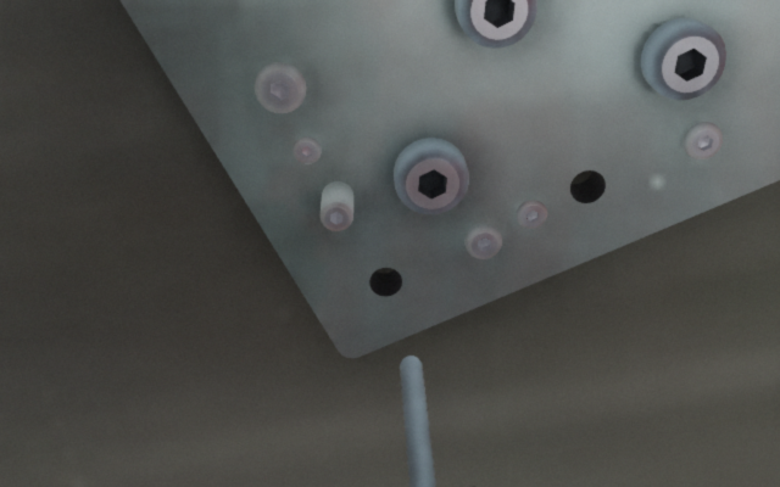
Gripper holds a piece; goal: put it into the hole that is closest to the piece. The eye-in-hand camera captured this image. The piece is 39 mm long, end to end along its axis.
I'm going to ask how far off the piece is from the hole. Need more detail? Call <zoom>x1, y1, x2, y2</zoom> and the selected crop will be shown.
<zoom>180, 87, 580, 487</zoom>
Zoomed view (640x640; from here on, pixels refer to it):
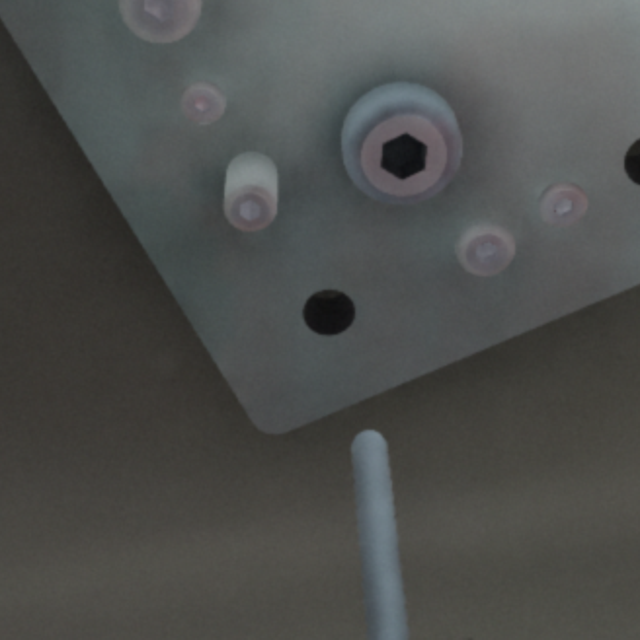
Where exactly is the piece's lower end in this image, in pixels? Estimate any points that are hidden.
[368, 443]
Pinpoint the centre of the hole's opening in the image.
[329, 312]
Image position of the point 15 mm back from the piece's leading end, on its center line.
[379, 546]
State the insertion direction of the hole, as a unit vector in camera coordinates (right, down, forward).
[-0.03, -0.44, 0.90]
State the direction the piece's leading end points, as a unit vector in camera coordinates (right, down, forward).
[-0.04, -0.46, 0.89]
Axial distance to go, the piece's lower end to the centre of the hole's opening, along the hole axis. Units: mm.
30.3 mm
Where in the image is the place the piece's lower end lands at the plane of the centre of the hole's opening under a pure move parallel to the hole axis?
[354, 292]
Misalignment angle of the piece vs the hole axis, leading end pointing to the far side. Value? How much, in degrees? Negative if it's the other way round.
-1
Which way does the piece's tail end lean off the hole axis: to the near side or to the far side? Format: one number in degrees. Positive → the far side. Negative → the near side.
1
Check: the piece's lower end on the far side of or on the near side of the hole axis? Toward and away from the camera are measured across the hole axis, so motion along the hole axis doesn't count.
Near side
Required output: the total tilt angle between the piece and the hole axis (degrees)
1
